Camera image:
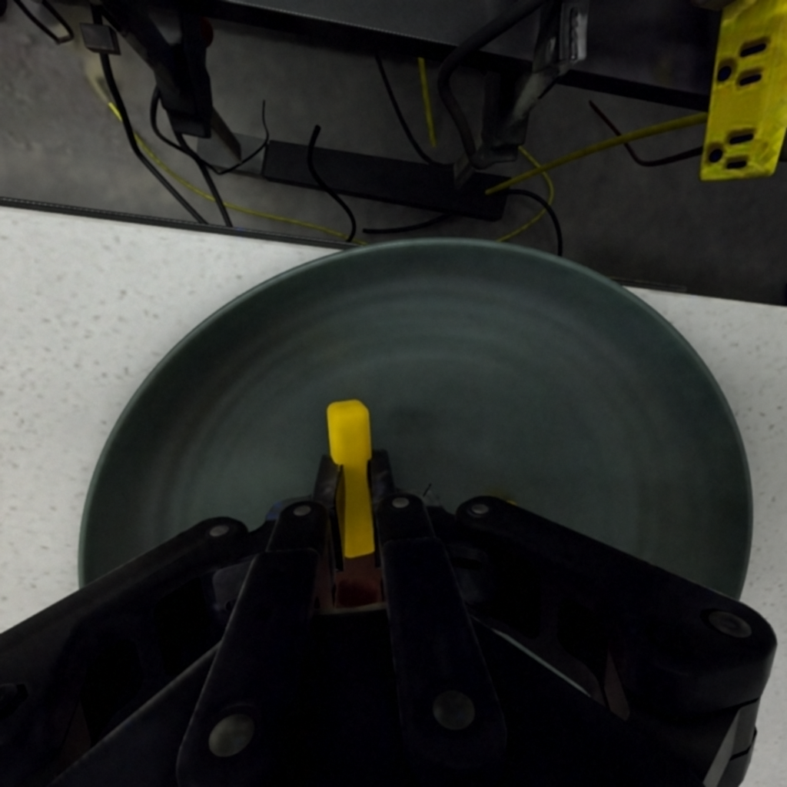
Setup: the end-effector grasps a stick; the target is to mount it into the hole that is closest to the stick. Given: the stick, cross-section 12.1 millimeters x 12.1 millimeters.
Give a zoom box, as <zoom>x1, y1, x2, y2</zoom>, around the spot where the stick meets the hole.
<zoom>250, 420, 480, 650</zoom>
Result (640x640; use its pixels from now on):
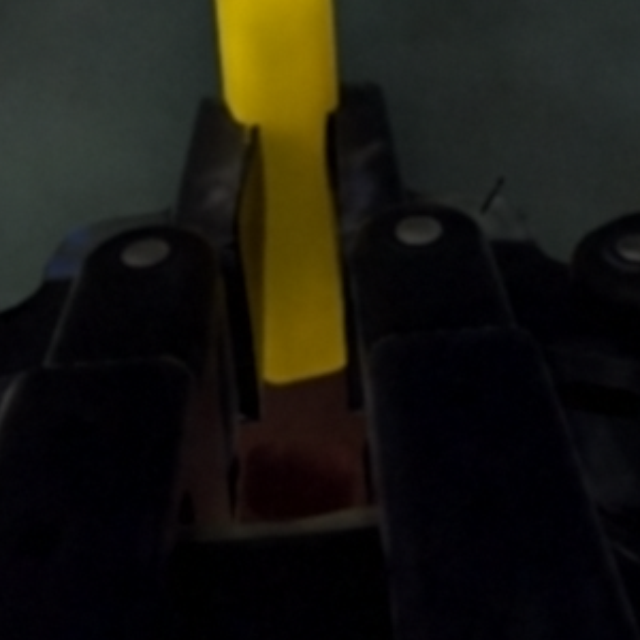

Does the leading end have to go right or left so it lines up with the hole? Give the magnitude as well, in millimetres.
0.8 mm right

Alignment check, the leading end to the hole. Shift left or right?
Right

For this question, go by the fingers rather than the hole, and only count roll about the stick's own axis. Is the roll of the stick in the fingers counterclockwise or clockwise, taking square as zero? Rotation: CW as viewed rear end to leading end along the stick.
Counterclockwise

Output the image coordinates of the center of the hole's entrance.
[300, 477]

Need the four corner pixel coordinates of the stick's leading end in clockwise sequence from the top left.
[246, 343], [331, 325], [355, 374], [264, 395]

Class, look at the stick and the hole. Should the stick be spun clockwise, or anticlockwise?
clockwise

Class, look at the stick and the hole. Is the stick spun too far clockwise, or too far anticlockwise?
anticlockwise

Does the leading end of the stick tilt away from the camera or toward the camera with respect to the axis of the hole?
Away

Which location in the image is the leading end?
[299, 358]

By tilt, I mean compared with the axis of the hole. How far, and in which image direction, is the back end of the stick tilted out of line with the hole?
6° to the left

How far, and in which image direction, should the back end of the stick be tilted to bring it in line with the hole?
6° to the right

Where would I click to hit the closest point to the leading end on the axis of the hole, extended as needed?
[304, 384]

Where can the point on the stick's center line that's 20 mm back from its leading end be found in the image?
[288, 215]

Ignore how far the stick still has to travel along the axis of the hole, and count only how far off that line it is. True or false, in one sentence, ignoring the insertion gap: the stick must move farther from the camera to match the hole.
False, it must not move farther from the camera.

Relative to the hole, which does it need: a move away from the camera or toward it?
toward

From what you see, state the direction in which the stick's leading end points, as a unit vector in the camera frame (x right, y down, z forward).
[0.04, 0.96, 0.26]

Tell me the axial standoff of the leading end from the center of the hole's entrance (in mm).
13.1

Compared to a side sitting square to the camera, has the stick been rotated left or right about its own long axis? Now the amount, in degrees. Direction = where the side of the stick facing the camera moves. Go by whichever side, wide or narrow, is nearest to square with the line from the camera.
11 degrees right

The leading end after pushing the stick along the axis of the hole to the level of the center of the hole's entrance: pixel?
[295, 450]
